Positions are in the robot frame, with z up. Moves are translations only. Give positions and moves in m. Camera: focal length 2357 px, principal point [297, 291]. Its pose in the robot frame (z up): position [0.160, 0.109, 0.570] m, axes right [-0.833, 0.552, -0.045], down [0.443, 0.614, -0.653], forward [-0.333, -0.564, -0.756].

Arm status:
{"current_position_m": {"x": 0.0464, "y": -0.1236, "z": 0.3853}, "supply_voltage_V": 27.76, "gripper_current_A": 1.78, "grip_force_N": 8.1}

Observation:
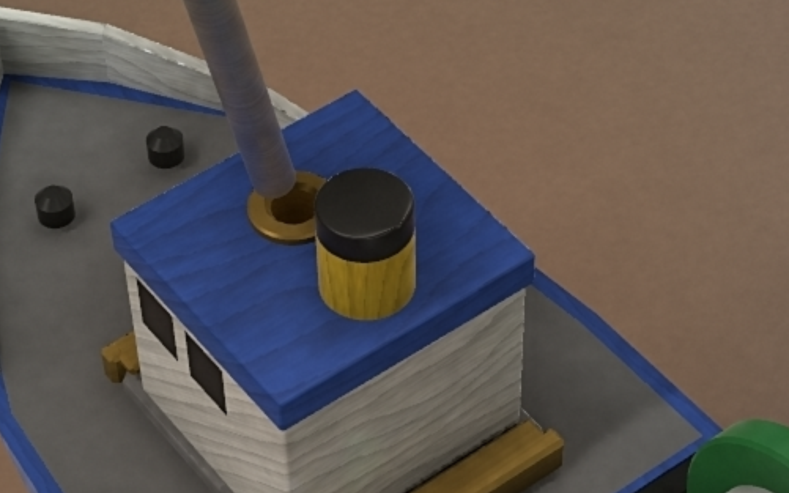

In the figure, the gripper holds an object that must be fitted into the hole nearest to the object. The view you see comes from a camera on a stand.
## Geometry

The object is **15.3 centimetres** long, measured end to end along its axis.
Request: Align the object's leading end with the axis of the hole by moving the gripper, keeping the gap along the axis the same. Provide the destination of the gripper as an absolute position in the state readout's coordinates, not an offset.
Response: {"x": 0.0447, "y": -0.1205, "z": 0.3853}

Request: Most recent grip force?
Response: 8.1 N
